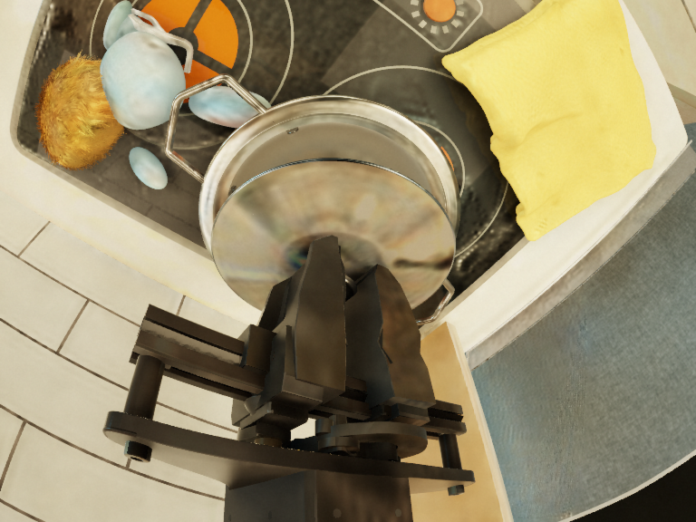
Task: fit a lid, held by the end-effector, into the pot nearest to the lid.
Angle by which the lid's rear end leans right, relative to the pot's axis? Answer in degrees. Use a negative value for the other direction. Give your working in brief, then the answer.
Leading end at (332, 263)
10 mm back along its center line: (331, 286)
If it were straight, that would be at (333, 282)
The difference has a component of 1.3 px left
At about 3.15 px/mm, that's 1.3 / 3.15 = 0.4 mm
Its rear end leans asin(0.4 / 10) = 2° that way, so its leading end points right
So: -2
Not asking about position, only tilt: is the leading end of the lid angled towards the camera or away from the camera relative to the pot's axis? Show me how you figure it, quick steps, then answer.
If it were straight, the lid would be seen about 38° from end-on
It's seen about 49° from end-on
Its rear end leans 49 - 38 = 11° away from the camera, so its leading end points towards the camera
So: towards
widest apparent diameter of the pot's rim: 226 px
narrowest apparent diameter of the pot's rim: 194 px
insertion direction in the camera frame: [-0.05, -0.61, 0.79]
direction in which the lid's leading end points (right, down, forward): [-0.01, -0.75, 0.66]
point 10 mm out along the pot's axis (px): (330, 246)
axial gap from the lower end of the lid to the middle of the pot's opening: 20.1 mm
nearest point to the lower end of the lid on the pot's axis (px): (330, 263)
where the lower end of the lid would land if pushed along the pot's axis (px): (331, 230)
